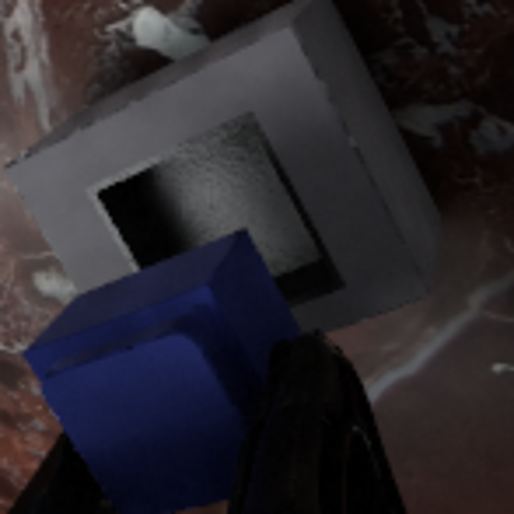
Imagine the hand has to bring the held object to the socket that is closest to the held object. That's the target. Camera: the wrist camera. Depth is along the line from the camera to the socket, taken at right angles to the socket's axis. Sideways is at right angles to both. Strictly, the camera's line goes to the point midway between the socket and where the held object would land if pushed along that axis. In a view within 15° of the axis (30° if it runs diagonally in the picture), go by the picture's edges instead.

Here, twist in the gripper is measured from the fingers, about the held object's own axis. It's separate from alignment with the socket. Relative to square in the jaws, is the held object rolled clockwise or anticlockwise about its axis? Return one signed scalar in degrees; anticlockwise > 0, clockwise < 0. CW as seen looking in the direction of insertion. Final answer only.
0

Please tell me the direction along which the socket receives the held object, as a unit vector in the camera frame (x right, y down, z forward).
[0.28, -0.31, 0.91]

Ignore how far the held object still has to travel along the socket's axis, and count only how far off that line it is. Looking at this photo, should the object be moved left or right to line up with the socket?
It should be moved left.

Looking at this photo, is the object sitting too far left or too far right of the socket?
It's sitting too far right.

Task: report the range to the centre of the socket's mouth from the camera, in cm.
16.7 cm

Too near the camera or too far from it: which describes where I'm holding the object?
Too far from it.

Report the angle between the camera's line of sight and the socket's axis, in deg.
30°

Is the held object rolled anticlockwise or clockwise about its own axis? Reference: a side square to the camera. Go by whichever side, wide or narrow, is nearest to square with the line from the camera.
clockwise

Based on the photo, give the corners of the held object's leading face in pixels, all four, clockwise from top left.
(75, 295), (246, 226), (340, 402), (170, 453)

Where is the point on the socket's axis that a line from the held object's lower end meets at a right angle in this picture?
(165, 311)

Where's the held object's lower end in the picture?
(205, 349)

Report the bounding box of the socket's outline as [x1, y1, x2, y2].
[95, 121, 335, 339]

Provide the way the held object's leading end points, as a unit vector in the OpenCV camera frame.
[0.29, -0.28, 0.91]
